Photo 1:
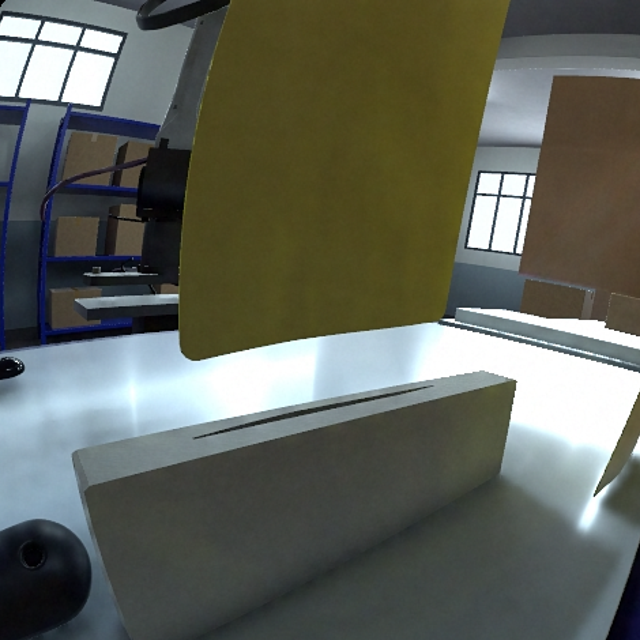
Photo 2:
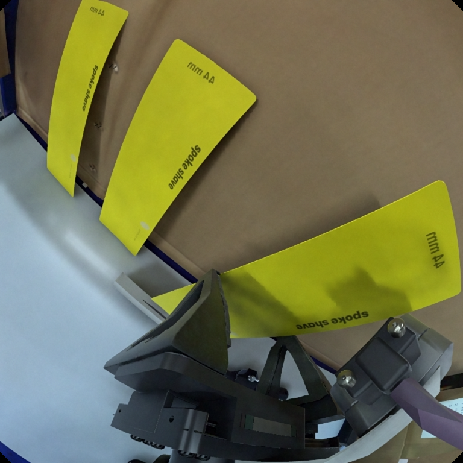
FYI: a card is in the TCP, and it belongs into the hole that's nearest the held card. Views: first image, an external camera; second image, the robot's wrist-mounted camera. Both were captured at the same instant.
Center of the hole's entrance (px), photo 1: (337, 405)
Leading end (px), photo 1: (340, 334)
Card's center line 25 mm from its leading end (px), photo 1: (355, 220)
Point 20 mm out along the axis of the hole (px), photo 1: (344, 322)
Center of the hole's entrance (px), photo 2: (167, 319)
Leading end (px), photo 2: (175, 319)
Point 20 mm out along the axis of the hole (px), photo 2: (172, 319)
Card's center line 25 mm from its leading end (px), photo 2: (185, 318)
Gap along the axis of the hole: 18 mm
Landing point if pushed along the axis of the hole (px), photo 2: (170, 319)
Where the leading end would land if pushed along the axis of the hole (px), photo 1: (334, 410)
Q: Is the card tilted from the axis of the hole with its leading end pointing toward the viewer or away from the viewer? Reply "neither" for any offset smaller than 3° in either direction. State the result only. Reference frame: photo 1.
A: Away
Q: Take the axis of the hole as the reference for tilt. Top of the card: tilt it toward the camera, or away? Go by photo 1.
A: Away
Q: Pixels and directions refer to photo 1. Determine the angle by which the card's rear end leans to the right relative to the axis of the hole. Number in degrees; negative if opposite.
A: 0
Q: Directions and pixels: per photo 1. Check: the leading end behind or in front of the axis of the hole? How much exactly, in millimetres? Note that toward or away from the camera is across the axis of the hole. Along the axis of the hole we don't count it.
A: 4 mm in front
